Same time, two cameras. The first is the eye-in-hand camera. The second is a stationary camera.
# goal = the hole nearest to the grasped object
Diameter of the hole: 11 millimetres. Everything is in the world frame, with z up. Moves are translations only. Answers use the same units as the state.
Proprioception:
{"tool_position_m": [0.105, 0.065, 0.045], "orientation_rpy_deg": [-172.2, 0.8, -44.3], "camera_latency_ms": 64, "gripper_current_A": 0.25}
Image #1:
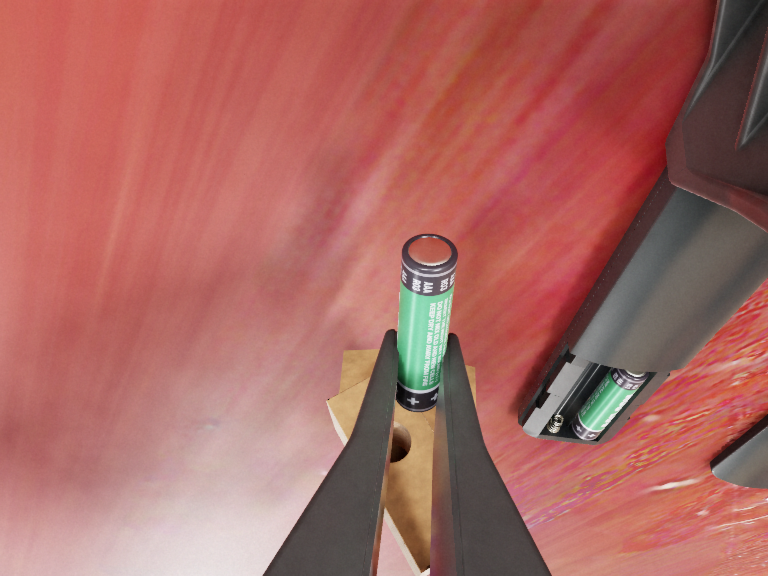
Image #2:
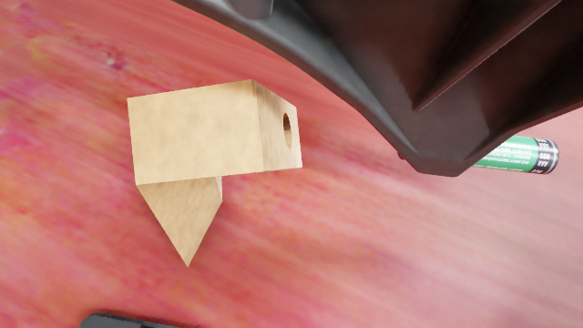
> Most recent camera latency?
64 ms
